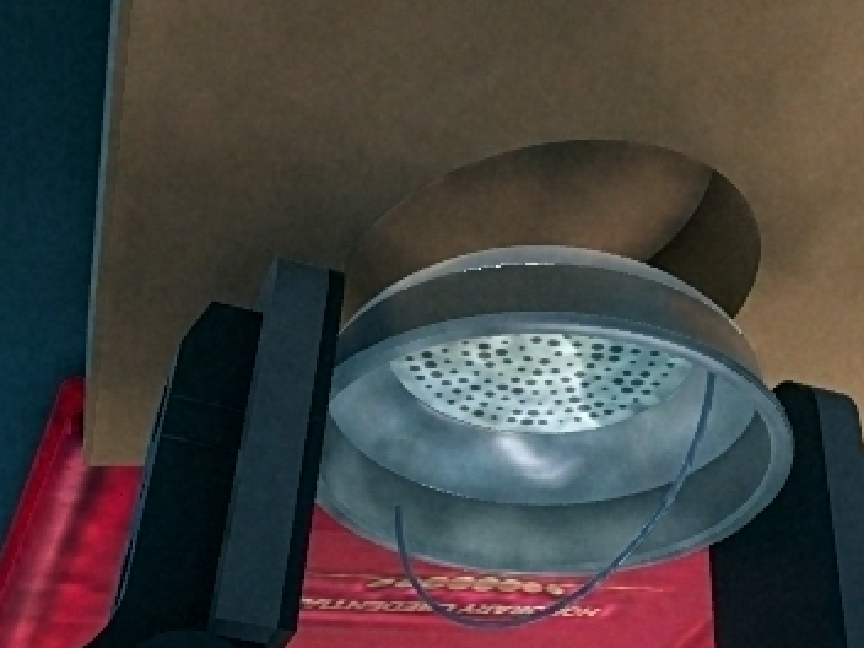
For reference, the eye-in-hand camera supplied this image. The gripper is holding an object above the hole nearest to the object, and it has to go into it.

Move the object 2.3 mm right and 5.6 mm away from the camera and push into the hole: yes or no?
No. Swing the object's back end 11° right, pivoting on its leading end. Then make that move, and push it straight in.
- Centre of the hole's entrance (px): (547, 298)
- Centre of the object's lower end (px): (540, 348)
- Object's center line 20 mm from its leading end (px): (540, 511)
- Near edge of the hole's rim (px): (511, 150)
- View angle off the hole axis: 53°
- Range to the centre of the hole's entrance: 15.6 cm
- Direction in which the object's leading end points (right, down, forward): [0.02, -0.77, 0.64]
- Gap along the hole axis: 10.8 mm
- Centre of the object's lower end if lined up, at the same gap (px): (566, 371)
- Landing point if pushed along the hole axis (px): (521, 274)
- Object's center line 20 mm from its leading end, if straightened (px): (579, 506)
